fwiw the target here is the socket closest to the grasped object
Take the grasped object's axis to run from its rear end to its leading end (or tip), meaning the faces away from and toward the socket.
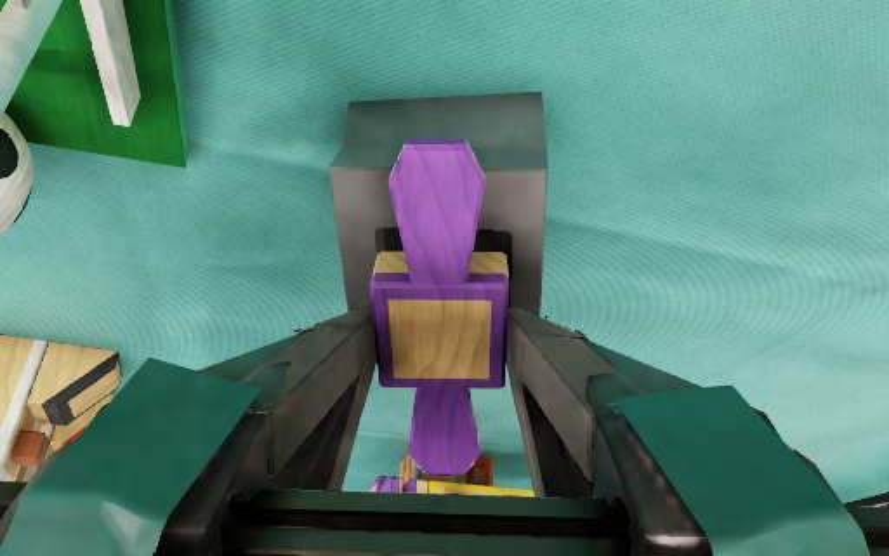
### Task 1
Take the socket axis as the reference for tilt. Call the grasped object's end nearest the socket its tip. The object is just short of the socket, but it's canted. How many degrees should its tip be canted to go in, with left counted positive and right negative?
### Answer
-5°
